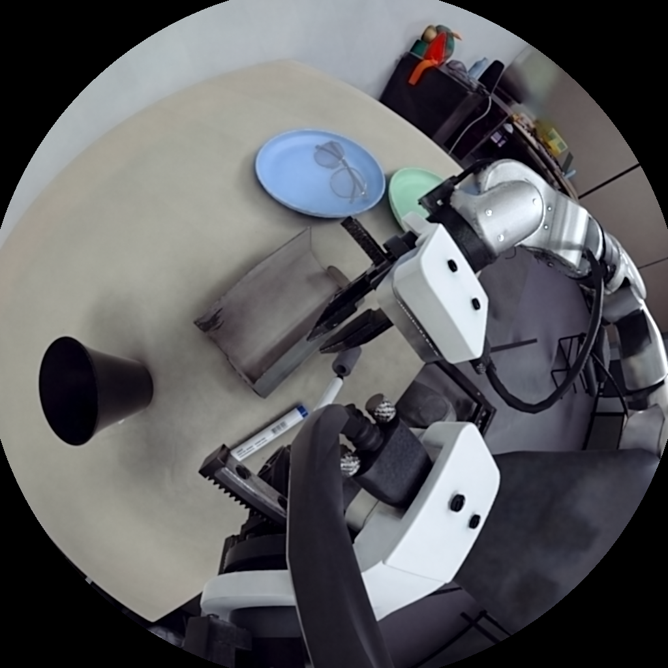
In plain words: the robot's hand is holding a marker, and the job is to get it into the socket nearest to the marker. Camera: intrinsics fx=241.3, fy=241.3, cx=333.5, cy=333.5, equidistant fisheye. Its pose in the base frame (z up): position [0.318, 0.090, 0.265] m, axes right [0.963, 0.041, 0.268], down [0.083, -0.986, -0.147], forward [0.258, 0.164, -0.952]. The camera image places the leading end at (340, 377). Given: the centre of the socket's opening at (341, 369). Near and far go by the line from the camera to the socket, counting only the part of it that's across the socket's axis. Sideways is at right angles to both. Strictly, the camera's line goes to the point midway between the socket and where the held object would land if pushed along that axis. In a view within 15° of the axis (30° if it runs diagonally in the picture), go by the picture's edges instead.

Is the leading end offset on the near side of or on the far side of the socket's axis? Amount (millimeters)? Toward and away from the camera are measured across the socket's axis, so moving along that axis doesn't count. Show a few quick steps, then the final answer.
Leading end at (340, 377), socket at (341, 369)
Gap along the axis ≈ 5.9 mm
Pushed straight in, it lands at (342, 373)
Its miss has a component of 2.9 px to the far side
Scale that way ≈ 0.73 px/mm
Offset = 2.9 / 0.73 = 4.0 mm
=> Far side, 4.0 mm
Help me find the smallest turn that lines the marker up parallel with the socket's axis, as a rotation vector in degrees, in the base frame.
[0, 0, 0]
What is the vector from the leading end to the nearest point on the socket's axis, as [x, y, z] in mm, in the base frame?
[-2.4, 3.8, 2.3]
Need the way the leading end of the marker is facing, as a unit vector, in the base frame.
[0.54, 0.65, -0.54]
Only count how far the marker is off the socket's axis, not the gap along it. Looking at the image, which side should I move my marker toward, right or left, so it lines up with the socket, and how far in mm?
Left, 3.2 mm
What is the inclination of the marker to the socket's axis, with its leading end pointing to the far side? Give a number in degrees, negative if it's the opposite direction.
0
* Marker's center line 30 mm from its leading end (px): (326, 400)
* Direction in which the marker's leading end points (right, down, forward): [0.40, -0.52, 0.76]
